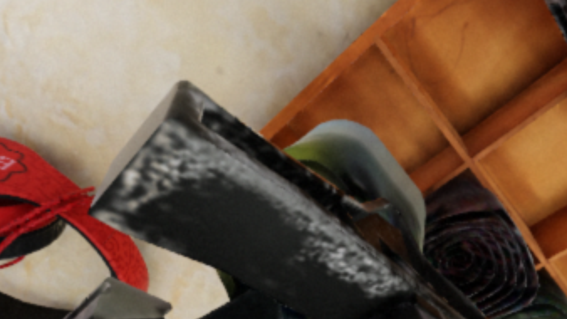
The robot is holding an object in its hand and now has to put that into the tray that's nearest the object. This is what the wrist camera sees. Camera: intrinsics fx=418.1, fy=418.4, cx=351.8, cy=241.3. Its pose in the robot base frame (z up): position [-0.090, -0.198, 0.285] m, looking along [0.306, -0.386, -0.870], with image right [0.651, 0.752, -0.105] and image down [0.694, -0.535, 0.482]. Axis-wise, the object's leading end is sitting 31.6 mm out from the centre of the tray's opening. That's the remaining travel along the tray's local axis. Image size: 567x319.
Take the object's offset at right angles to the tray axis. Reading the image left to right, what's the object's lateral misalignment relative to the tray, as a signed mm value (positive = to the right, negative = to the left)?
-4.8 mm
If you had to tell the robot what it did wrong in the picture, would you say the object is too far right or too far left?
I'd say it's too far left.
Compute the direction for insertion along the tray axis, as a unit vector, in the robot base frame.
[0.00, 0.00, -1.00]
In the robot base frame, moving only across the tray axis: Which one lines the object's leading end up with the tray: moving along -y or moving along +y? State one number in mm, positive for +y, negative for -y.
21.6
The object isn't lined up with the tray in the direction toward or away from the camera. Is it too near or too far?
Too far
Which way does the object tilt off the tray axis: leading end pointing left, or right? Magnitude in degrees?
Right, 4°
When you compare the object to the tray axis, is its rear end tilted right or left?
Left
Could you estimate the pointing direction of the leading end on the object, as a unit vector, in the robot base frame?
[0.07, 0.04, -1.00]
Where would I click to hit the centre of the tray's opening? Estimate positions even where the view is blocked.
(364, 151)
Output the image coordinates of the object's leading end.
(339, 206)
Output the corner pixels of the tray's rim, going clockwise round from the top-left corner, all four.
(266, 141), (374, 41), (465, 162), (357, 239)
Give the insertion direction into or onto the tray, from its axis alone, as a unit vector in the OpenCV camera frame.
[0.10, -0.48, 0.87]
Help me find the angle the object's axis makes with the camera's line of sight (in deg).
25°
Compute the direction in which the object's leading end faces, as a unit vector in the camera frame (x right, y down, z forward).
[0.18, -0.45, 0.88]
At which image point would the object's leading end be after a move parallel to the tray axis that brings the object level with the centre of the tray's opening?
(346, 184)
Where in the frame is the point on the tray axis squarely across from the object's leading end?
(360, 169)
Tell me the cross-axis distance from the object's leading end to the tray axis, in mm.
23.2 mm
